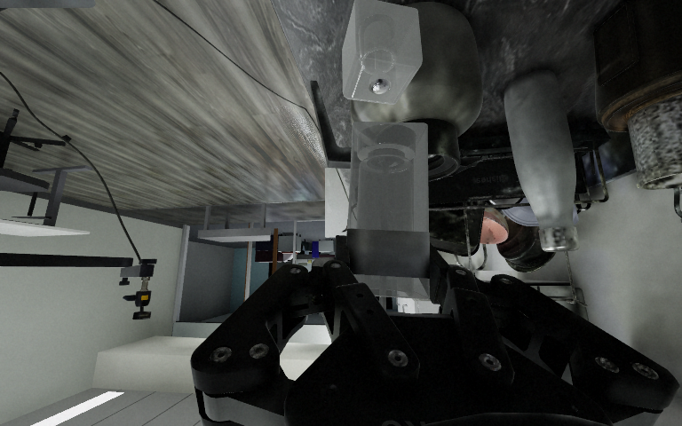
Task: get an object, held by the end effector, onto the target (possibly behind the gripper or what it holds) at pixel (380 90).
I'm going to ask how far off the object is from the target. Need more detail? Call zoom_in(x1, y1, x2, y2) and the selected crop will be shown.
zoom_in(310, 70, 450, 210)
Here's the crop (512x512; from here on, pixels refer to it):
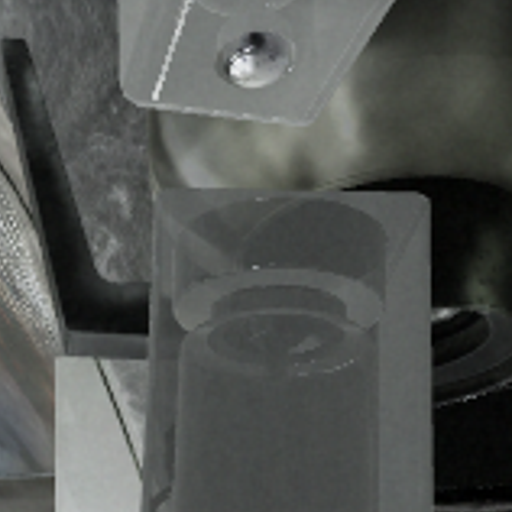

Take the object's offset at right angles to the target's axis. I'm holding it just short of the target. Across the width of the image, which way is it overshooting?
To the right.

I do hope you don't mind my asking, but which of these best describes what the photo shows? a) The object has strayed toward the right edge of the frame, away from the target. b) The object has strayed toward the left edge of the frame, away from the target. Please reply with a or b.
a

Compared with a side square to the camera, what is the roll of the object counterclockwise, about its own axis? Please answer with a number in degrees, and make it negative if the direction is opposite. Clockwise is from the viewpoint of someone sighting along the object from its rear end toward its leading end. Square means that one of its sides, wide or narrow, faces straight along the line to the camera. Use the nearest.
-6

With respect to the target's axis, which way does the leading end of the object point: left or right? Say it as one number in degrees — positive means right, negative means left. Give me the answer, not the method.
4

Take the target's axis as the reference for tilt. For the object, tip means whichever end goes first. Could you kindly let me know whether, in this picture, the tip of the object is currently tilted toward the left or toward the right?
The tip is tilted toward the right.

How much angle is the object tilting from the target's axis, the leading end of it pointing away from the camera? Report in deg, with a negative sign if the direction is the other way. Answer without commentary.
-1

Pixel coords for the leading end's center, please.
(278, 251)

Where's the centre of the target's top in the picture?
(255, 73)

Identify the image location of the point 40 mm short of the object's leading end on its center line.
(273, 451)

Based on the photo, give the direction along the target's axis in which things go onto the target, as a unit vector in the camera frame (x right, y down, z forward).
[-0.01, -0.98, 0.22]

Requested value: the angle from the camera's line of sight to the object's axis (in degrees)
63°

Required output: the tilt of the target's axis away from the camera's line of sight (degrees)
53°

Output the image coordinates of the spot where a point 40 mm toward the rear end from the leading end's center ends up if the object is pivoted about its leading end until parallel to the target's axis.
(288, 449)

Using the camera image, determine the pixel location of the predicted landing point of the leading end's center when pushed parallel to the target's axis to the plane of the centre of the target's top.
(268, 81)
